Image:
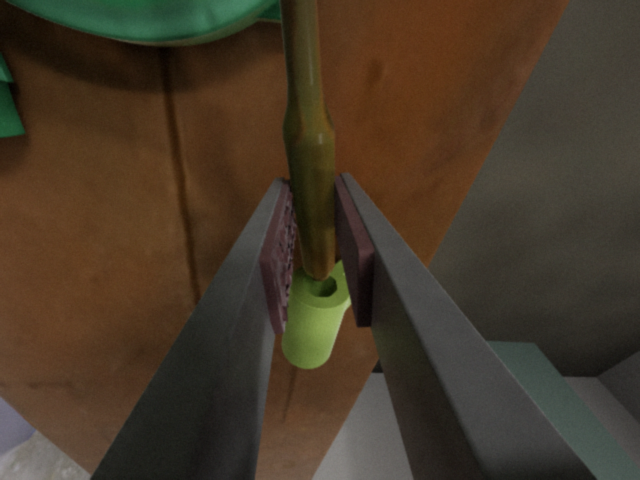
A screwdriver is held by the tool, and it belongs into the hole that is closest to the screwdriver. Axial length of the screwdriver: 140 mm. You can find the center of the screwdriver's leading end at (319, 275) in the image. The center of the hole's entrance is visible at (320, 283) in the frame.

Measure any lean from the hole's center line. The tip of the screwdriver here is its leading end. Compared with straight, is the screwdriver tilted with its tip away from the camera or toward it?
It's tilted with its tip away from the camera.
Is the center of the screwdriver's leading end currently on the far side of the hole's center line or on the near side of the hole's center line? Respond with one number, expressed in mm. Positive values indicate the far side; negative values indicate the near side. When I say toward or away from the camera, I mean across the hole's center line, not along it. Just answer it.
4.7
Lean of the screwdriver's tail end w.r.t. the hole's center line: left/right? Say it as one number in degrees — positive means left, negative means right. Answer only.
10
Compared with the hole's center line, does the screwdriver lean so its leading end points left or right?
Right
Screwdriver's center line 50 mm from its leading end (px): (312, 185)
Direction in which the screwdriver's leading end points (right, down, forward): [0.05, 0.72, 0.69]
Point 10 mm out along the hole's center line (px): (323, 268)
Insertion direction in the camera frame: [-0.16, 0.81, 0.57]
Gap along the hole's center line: 1.2 mm
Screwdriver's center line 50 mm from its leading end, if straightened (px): (340, 178)
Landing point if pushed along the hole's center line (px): (319, 276)
